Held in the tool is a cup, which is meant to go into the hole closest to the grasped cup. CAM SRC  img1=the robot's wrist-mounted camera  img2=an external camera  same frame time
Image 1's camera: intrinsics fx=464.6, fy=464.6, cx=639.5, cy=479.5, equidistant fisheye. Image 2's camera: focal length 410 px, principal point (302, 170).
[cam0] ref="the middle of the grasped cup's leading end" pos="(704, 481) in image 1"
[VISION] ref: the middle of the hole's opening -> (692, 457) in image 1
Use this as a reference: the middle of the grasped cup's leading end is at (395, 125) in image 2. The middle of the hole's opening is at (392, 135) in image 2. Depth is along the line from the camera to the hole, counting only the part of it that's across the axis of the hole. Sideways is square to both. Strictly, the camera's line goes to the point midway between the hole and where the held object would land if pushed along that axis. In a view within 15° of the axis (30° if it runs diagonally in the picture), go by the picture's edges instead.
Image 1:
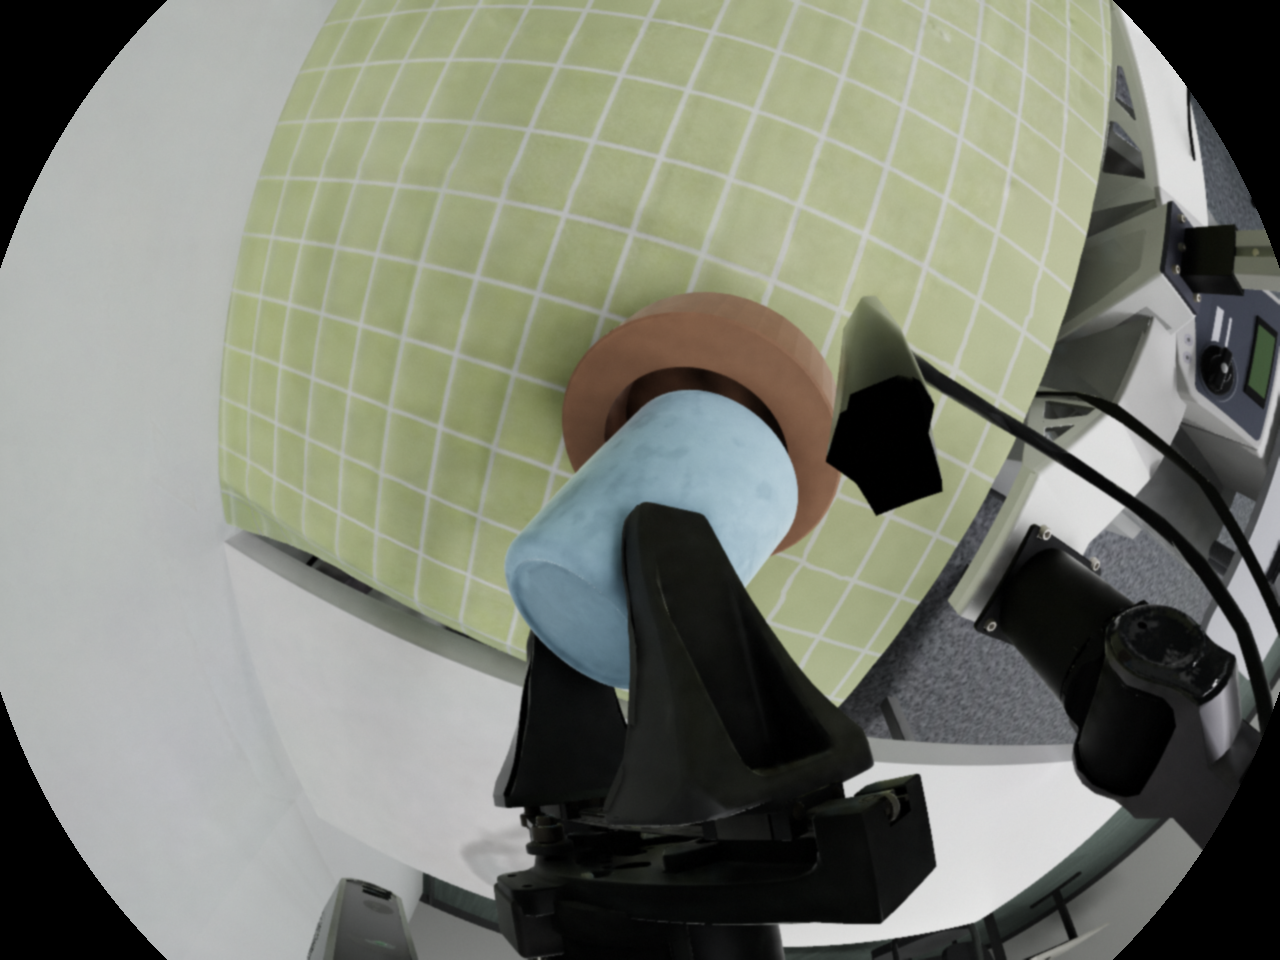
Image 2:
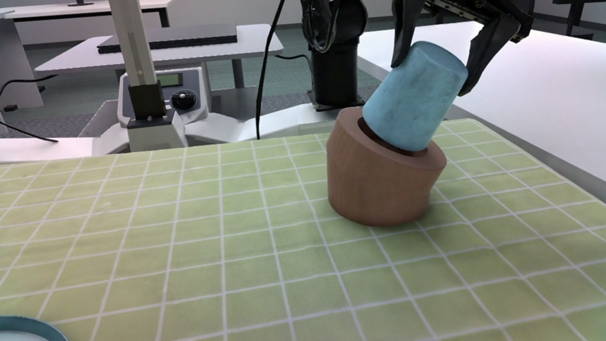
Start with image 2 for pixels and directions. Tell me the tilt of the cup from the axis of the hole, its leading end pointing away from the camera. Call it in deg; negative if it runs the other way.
9.5

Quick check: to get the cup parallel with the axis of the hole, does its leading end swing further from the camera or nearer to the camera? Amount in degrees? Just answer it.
nearer, 9.5°

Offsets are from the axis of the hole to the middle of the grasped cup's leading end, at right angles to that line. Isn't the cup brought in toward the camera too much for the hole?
No

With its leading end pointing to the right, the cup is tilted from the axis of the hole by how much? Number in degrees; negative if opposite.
-6.6

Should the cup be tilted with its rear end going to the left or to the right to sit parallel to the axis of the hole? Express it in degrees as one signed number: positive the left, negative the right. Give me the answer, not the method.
6.6
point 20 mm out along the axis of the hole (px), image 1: (678, 485)
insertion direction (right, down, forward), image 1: [0.35, -0.56, 0.75]
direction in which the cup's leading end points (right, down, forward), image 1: [0.53, -0.48, 0.70]
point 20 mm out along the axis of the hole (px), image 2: (401, 118)
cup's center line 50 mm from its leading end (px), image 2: (422, 86)
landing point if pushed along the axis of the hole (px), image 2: (391, 132)
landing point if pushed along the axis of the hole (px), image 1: (709, 470)

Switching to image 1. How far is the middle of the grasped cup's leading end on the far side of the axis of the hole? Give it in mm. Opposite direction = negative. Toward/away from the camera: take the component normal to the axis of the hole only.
2.1
